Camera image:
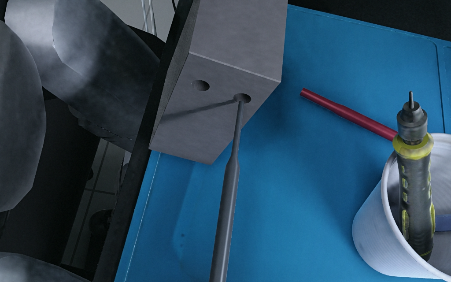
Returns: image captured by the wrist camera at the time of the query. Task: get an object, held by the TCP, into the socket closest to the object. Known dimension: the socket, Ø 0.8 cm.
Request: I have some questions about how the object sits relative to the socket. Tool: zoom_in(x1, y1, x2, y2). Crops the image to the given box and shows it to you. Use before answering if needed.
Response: zoom_in(200, 70, 300, 170)
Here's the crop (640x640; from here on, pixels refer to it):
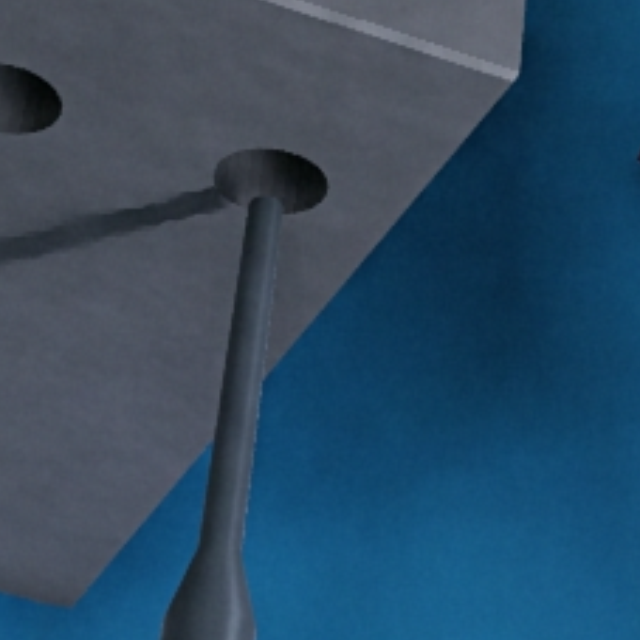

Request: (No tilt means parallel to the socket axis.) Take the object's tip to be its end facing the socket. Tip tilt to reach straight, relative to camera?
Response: 5.0° toward the camera.

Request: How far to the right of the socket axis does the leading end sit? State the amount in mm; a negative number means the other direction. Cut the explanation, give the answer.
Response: -0.1

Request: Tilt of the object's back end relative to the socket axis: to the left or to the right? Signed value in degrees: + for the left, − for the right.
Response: -0.1

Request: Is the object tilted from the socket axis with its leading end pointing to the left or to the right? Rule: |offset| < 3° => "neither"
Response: neither

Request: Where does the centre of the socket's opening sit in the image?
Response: (270, 182)

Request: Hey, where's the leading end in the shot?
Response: (265, 207)

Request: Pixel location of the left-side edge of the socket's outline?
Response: (212, 174)

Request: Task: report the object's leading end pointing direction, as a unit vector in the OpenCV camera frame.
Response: [0.13, -0.83, 0.54]

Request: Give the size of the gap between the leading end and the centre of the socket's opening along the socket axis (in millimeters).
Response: 1.9 mm

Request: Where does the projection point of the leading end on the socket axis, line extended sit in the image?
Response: (267, 205)

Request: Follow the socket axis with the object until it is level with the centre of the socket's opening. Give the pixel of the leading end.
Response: (269, 183)

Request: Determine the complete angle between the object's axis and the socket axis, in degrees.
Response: 5.0°
